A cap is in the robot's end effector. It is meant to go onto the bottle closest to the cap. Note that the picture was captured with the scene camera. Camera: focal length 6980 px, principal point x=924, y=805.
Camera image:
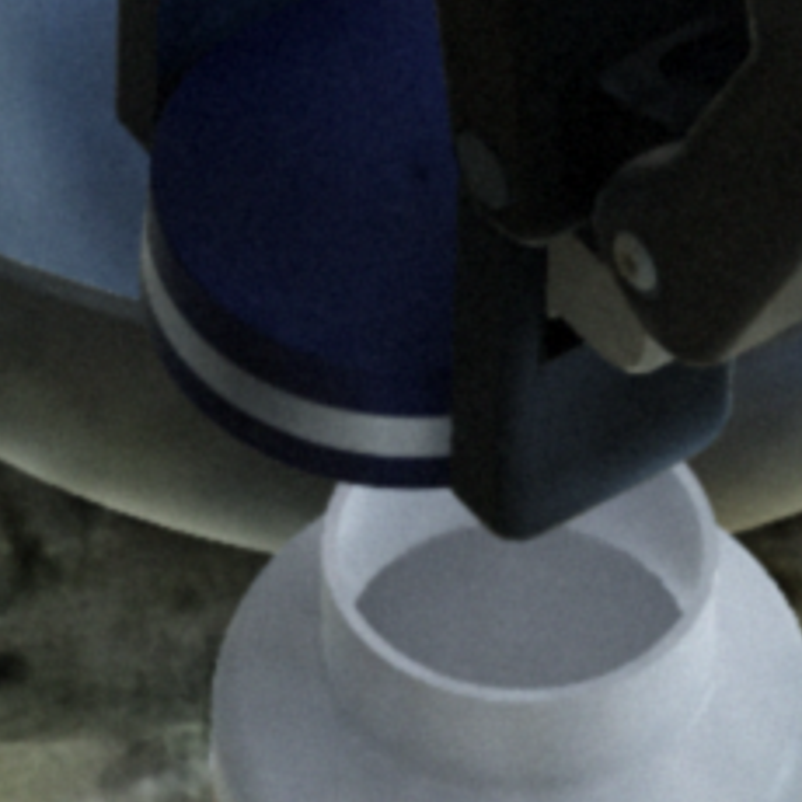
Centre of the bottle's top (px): x=520, y=544
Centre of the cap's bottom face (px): x=403, y=289
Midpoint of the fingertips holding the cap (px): x=413, y=288
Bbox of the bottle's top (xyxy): [321, 392, 718, 702]
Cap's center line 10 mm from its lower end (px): x=407, y=203
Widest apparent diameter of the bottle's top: 398 px
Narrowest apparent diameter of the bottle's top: 308 px
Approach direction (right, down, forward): [-0.06, 0.59, 0.80]
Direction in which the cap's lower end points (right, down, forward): [-0.09, 0.59, 0.80]
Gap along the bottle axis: 29.3 mm
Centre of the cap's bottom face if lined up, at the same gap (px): x=526, y=304
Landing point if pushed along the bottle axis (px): x=402, y=530
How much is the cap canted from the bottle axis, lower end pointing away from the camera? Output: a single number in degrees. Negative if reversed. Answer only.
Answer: -0.1
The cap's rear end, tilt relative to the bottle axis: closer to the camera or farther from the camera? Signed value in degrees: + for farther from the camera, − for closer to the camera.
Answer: 0.1
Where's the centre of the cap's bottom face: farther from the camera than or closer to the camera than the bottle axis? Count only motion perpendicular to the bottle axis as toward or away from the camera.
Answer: Farther
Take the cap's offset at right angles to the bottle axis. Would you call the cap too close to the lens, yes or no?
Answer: No
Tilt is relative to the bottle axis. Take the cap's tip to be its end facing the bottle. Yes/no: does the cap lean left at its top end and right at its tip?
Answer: no
